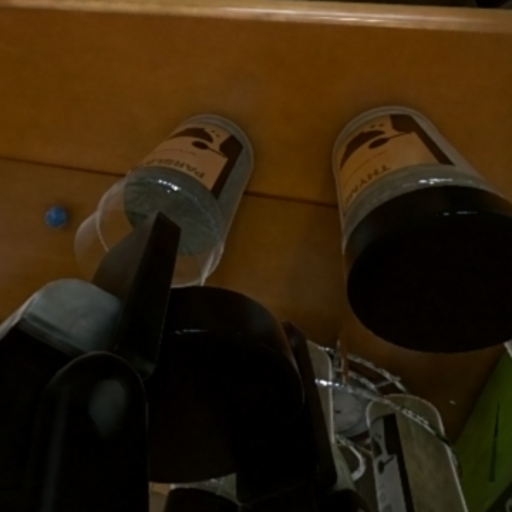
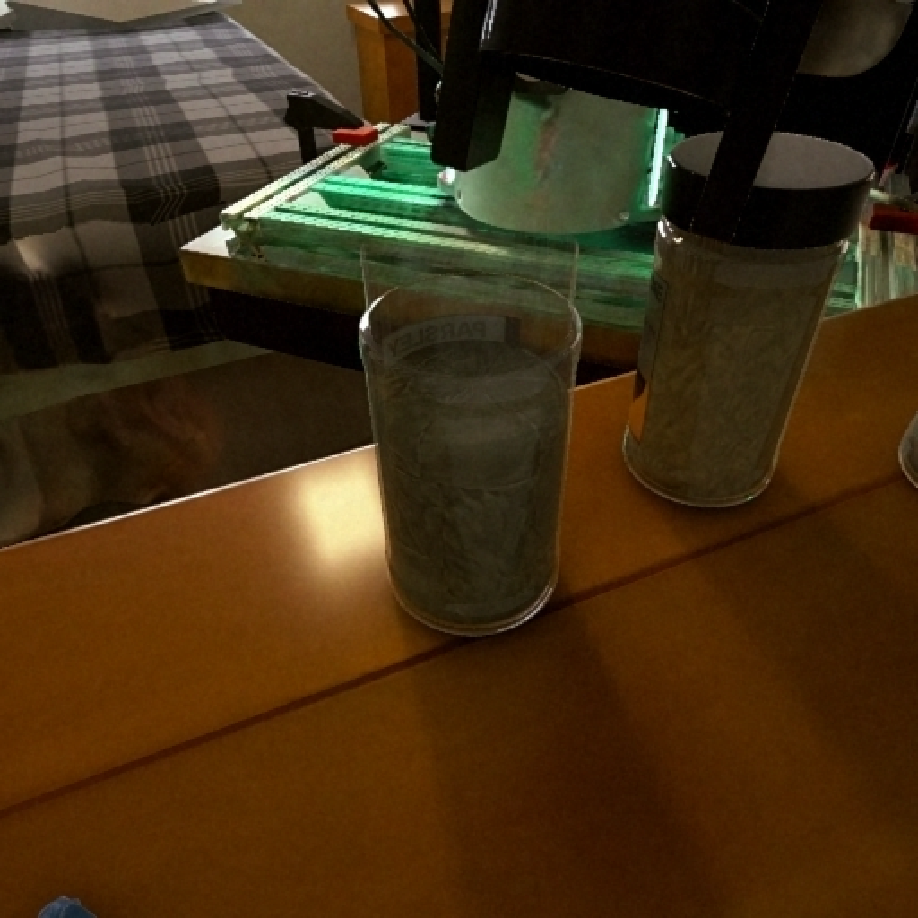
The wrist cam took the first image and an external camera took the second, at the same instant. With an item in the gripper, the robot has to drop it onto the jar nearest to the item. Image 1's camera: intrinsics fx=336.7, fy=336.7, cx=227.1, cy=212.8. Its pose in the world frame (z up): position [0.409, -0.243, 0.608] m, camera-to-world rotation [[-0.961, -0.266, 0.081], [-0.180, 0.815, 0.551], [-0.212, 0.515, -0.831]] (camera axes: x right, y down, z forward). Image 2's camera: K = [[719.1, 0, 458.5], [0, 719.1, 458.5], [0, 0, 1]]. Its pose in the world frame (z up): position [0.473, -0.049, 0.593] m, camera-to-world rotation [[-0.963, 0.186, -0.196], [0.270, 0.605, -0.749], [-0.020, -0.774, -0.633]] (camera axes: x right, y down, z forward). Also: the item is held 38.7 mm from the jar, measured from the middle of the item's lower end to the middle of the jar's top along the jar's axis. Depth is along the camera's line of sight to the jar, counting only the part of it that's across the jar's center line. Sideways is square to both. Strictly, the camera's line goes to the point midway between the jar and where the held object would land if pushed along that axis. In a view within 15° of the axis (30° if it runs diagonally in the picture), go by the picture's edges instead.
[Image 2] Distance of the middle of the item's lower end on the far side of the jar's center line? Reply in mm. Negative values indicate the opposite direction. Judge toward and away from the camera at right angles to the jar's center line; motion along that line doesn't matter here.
9.8

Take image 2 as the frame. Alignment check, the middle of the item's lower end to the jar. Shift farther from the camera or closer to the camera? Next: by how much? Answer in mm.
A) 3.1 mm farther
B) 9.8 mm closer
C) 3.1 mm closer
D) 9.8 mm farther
B

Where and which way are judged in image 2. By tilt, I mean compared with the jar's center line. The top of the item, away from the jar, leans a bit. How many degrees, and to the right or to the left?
12.3° to the right

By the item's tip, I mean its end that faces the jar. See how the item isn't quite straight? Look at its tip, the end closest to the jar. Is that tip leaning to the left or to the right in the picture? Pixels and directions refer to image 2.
Left

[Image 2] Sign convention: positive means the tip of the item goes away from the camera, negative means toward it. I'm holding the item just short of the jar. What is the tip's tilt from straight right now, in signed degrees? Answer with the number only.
-16.1
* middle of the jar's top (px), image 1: (155, 239)
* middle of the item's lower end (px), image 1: (192, 365)
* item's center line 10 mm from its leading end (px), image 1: (193, 406)
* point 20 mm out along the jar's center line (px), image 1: (127, 281)
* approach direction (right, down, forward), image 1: [0.21, -0.51, 0.83]
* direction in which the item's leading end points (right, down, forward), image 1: [-0.12, -0.42, 0.90]
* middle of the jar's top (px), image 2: (470, 316)
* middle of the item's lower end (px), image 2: (605, 86)
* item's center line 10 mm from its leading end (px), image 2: (624, 19)
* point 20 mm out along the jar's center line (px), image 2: (468, 215)
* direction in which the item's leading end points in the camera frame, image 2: [-0.22, 0.89, 0.40]
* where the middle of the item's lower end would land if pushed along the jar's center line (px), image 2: (585, 296)
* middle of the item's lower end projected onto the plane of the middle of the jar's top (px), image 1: (228, 258)

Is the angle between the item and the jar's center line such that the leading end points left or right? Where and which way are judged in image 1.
left

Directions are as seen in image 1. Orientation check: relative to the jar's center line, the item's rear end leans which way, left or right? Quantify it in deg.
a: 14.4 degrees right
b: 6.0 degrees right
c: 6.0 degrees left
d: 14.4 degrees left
a
